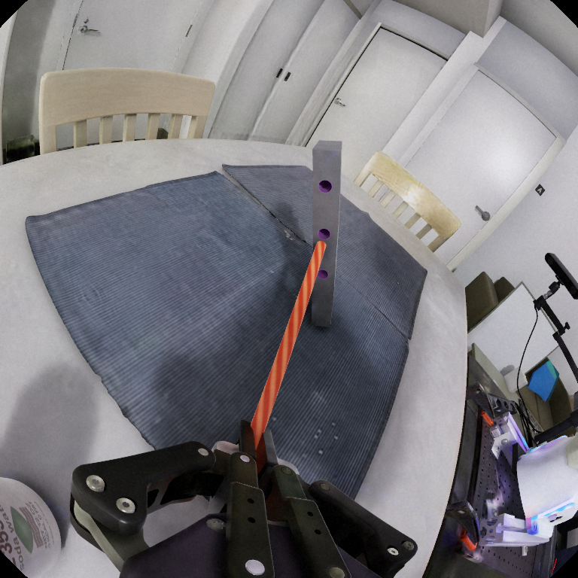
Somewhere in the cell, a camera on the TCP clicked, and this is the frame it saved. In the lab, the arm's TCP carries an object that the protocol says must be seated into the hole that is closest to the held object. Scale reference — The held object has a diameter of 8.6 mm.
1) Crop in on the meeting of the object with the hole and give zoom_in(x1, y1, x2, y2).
zoom_in(270, 190, 370, 290)
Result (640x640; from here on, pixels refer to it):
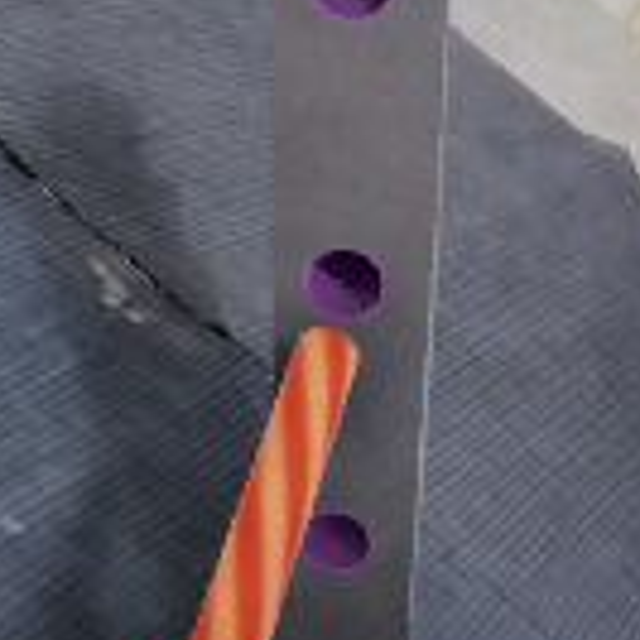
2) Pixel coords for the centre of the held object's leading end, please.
(327, 350)
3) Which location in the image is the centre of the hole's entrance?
(344, 283)
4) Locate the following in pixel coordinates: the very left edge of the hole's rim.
(306, 276)
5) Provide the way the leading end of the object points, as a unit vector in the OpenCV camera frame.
[0.29, -0.74, 0.60]
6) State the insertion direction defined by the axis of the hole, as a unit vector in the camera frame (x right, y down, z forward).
[0.19, -0.62, 0.76]
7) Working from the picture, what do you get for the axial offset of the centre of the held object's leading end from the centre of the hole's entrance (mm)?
7.4 mm
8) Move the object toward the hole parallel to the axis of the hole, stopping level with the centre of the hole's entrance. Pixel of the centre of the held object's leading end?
(332, 324)
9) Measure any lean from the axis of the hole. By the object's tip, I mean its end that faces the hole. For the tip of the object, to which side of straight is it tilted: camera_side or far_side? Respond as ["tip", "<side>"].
["tip", "camera_side"]
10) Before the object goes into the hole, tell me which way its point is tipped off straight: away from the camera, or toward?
Toward
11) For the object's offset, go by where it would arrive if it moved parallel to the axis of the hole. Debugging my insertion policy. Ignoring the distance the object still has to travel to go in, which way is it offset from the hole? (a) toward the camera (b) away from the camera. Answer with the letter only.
b
